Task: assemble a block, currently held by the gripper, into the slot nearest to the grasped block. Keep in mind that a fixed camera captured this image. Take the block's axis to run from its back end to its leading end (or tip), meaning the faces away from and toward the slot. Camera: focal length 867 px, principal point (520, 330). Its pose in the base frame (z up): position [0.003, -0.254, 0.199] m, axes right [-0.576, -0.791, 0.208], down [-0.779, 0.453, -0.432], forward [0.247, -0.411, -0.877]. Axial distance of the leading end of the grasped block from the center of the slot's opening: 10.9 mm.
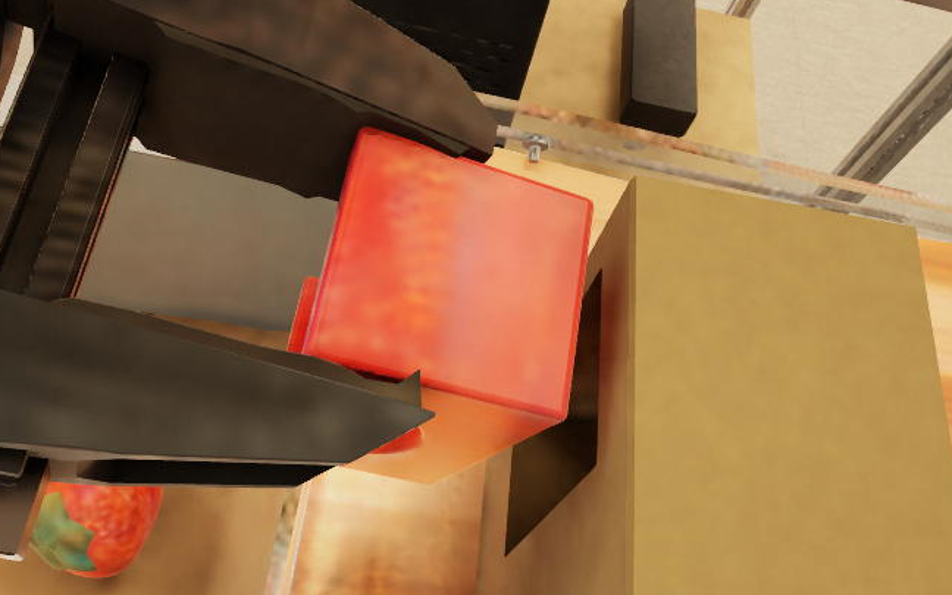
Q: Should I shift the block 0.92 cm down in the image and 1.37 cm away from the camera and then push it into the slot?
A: No. Swing the block's back end 5° down in the image and 8° away from the camera, pivoting on its leading end. Roll it 7° counterclockwise, as seen from its back end. Then make that move, and guide it straight in.
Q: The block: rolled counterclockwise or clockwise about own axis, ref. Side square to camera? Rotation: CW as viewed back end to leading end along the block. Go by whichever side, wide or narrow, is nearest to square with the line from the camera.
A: counterclockwise
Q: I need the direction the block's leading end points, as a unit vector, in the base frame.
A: [-0.66, -0.74, -0.16]
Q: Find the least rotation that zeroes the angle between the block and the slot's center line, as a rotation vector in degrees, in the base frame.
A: [-7, 6, 2]
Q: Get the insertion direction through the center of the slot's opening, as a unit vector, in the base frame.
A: [-0.64, -0.77, 0.00]
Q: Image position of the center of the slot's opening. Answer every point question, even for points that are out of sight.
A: (546, 433)
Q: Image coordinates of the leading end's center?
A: (501, 367)
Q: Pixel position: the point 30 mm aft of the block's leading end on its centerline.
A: (301, 316)
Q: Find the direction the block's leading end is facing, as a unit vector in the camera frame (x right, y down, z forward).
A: [0.93, 0.25, 0.28]
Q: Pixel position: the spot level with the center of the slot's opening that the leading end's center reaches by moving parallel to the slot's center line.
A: (572, 377)
